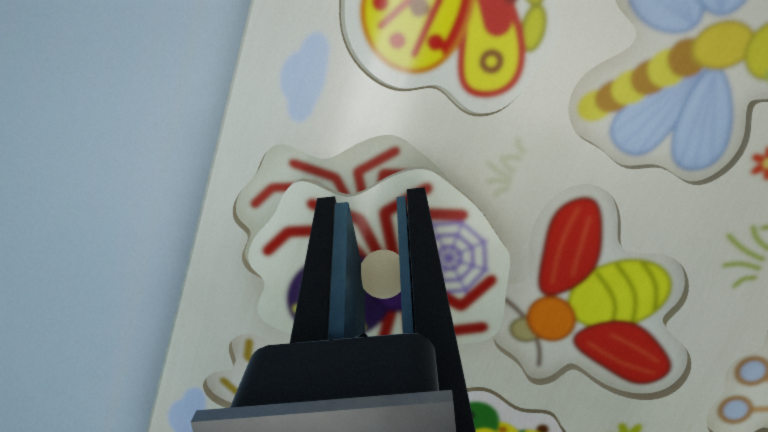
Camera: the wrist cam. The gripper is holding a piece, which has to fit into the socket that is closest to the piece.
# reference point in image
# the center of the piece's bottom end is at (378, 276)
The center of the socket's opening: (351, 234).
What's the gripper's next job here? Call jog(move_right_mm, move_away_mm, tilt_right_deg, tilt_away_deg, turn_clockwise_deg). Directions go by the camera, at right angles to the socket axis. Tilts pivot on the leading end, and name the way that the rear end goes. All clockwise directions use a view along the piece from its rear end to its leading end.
jog(-10.1, -2.1, 0, 6, 0)
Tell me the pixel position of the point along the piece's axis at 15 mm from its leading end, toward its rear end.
(375, 297)
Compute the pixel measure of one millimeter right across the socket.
3.5
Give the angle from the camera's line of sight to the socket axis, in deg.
24 degrees
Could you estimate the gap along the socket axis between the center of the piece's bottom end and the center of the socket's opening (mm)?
18.0 mm
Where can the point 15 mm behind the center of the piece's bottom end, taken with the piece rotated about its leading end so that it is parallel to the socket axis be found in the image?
(373, 303)
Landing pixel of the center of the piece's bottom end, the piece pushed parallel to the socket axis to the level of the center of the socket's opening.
(383, 249)
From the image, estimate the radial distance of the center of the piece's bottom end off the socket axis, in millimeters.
10.3 mm
